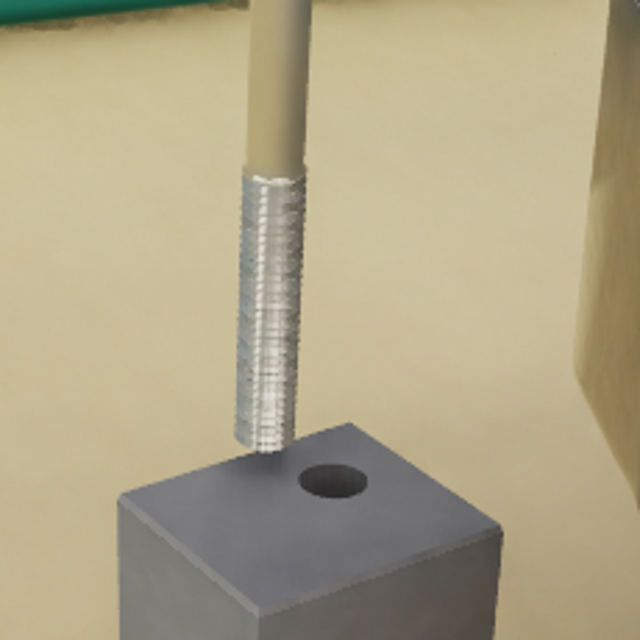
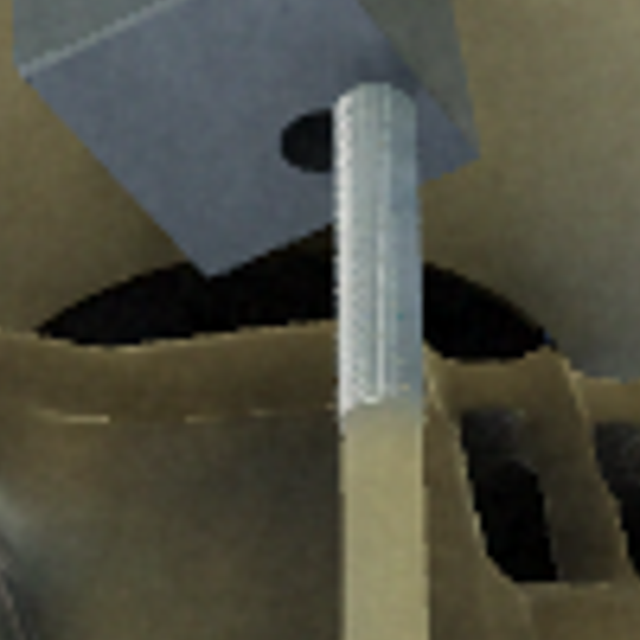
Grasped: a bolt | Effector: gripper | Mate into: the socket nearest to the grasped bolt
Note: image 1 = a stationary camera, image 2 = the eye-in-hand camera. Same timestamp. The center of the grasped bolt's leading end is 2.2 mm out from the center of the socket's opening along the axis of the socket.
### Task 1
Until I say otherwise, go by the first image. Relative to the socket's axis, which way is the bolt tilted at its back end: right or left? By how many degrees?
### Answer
Right, 0.7 degrees
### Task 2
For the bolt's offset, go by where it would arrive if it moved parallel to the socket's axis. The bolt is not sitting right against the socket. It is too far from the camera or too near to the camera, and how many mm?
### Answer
Too far from the camera, by 2 mm.
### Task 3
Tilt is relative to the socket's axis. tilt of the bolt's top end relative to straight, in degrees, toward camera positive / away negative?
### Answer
+6.1°
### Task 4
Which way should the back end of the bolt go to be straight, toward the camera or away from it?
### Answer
Away from the camera, by 6.1°.
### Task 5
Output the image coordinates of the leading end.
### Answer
[264, 441]
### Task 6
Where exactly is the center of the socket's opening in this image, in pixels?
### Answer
[333, 480]
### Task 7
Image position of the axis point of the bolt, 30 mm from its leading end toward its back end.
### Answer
[277, 94]
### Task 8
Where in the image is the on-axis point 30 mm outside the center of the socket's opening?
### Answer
[350, 118]
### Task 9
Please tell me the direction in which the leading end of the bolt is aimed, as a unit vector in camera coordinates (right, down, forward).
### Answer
[0.02, 0.80, 0.60]
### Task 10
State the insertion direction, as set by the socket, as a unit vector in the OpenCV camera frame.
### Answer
[0.02, 0.86, 0.51]
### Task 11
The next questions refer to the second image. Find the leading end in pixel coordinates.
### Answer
[374, 104]
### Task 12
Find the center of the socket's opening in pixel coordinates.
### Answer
[324, 141]
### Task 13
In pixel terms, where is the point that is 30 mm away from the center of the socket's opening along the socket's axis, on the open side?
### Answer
[384, 536]
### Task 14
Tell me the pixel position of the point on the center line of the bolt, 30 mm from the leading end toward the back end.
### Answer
[383, 508]
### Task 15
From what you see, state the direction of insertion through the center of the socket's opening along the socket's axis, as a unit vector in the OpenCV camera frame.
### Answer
[-0.09, -0.80, 0.60]
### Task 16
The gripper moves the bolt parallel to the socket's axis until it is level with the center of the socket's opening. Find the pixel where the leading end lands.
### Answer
[370, 77]
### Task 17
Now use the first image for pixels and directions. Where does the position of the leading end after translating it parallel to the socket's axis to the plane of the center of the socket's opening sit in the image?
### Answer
[263, 465]
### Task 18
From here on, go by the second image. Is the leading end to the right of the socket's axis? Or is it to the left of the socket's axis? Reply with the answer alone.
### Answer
Right
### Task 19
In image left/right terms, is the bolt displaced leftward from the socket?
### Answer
No
